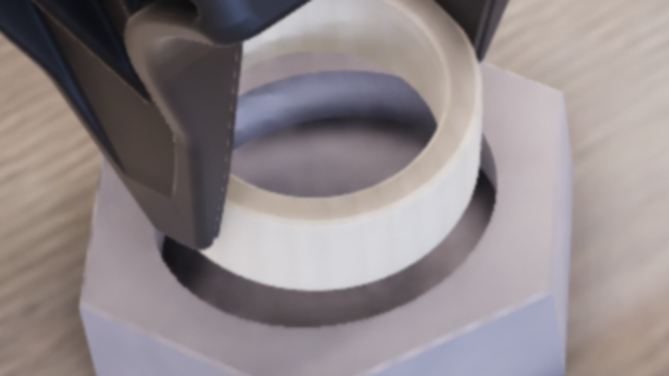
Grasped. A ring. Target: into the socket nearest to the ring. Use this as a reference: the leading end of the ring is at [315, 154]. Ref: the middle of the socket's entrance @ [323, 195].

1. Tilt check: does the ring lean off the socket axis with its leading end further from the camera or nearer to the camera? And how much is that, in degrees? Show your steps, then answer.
Leading end at [315, 154]
10 mm back along its center line: [315, 108]
If it were straight, that would be at [305, 100]
The difference has a component of 9.4 px nearer to the camera
At about 5.59 px/mm, that's 9.4 / 5.59 = 1.7 mm
Its top leans asin(1.7 / 10) = 10° that way, so its leading end points further from the camera
Answer: 10° further
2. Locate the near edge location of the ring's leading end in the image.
[338, 290]
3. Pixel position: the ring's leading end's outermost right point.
[478, 132]
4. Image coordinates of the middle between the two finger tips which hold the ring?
[329, 141]
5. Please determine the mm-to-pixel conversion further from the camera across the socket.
5.6
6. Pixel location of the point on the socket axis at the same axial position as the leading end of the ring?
[315, 154]
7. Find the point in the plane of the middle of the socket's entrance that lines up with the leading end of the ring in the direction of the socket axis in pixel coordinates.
[323, 195]
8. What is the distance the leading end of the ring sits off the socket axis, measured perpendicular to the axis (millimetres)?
0.0
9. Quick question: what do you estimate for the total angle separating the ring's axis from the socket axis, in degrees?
11
